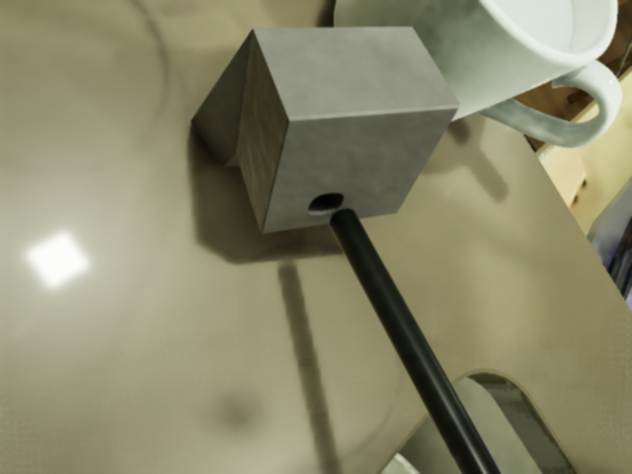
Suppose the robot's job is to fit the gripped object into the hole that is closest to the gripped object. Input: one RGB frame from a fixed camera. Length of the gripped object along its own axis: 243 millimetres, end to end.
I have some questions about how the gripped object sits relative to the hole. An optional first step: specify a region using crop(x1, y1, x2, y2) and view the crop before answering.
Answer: crop(270, 180, 420, 330)
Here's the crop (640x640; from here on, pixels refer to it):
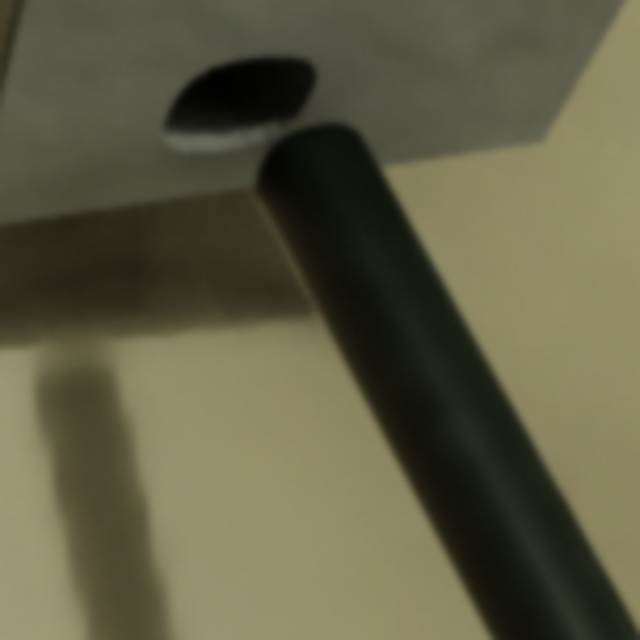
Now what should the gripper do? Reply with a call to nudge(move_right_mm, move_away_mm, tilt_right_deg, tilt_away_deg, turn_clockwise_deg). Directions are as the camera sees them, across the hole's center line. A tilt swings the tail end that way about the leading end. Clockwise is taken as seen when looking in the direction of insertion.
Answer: nudge(-2.7, -3.9, -6, -1, 0)
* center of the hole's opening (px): (239, 105)
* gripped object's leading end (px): (299, 149)
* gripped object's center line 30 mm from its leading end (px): (506, 527)
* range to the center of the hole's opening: 14.8 cm
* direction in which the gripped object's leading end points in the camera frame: [-0.40, -0.80, 0.45]
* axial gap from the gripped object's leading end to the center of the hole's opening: 2.7 mm
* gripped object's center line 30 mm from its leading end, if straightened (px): (461, 543)
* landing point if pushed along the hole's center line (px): (287, 117)
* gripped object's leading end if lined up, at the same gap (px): (252, 137)
